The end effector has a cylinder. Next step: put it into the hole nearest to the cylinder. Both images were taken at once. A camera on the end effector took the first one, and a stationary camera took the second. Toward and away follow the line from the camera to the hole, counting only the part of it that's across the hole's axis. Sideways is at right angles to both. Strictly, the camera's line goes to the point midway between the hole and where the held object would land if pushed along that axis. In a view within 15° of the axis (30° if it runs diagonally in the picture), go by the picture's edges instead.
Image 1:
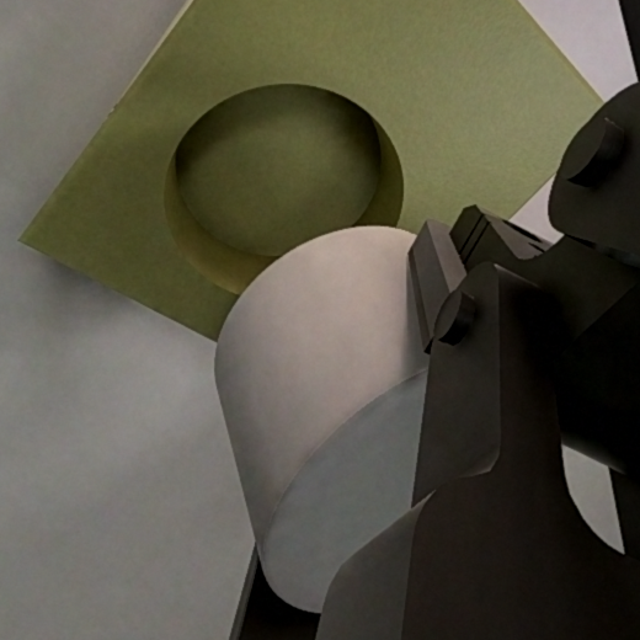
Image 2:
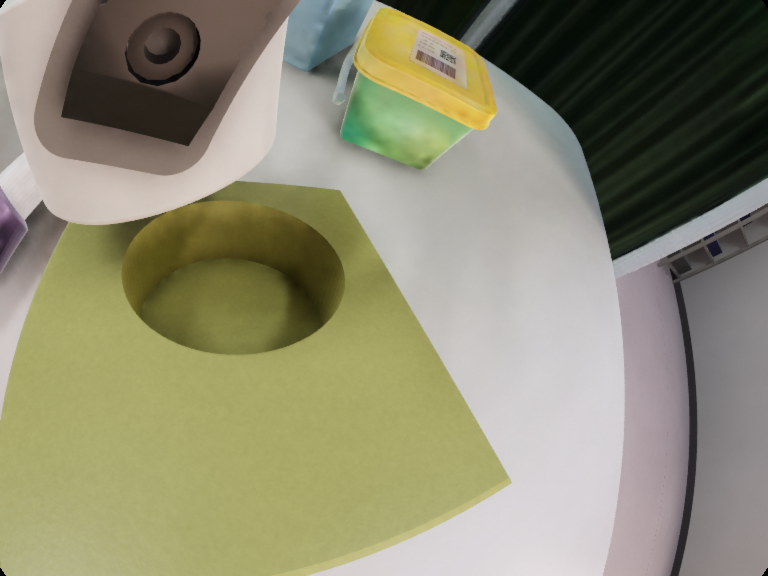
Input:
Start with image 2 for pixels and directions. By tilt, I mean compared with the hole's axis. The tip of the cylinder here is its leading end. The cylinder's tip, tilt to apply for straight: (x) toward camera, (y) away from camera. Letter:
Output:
x

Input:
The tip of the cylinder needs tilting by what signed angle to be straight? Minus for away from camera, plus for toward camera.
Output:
+7°

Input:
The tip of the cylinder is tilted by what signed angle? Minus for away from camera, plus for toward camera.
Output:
-7°

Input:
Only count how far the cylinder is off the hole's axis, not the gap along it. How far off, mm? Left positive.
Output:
20 mm

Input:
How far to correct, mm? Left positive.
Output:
-20 mm

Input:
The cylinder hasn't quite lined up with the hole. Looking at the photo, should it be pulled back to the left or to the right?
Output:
It should be pulled back to the right.

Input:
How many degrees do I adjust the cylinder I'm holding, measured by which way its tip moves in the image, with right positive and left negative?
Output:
-10°

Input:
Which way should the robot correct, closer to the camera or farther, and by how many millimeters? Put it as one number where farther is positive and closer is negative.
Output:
-11 mm

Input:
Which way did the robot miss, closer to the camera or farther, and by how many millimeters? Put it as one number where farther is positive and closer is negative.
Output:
+11 mm

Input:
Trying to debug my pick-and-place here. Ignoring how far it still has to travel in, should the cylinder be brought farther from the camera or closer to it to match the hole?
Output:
Closer
